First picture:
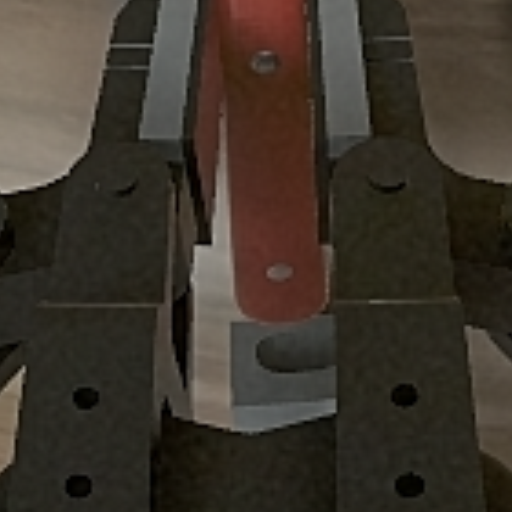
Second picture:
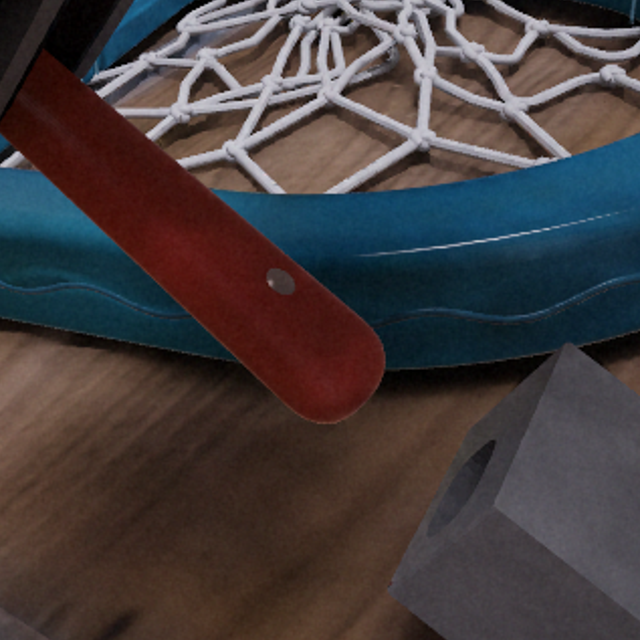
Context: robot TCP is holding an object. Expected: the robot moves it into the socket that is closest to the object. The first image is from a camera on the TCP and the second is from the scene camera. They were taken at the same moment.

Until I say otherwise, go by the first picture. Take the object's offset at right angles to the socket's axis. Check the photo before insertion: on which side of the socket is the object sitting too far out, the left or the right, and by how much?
The left, 2.7 mm

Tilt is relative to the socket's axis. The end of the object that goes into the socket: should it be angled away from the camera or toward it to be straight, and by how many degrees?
Toward the camera, 5°

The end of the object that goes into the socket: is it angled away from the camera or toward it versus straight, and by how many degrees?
Away from the camera, 5°

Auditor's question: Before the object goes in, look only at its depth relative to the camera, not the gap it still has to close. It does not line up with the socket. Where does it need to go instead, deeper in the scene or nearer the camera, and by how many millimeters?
Deeper in the scene, 4.3 mm

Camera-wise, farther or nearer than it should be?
Nearer
